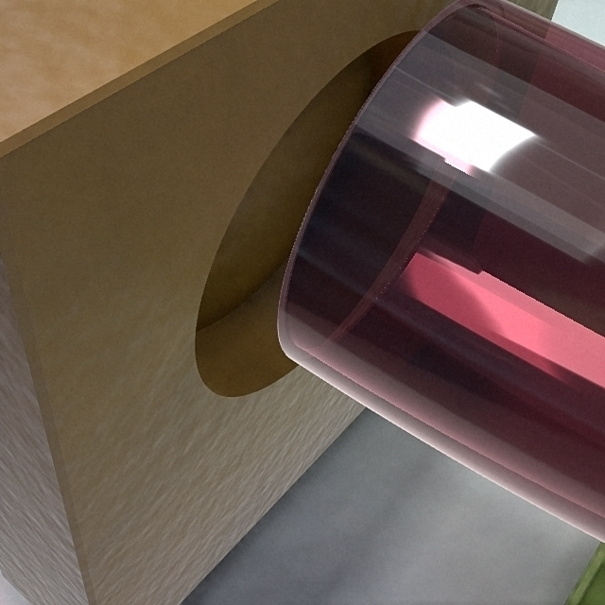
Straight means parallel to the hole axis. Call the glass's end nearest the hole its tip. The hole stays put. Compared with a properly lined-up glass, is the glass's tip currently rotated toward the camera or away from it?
The tip is rotated 2.7° toward the camera.
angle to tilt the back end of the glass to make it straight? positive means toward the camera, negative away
+2.7°
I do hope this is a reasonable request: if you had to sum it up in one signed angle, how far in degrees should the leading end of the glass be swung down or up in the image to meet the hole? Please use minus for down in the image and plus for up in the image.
+1.8°
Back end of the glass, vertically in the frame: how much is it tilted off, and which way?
1.8°, up
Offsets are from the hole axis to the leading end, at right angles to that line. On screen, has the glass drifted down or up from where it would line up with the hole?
Up
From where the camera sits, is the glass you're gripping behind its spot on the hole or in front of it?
Behind
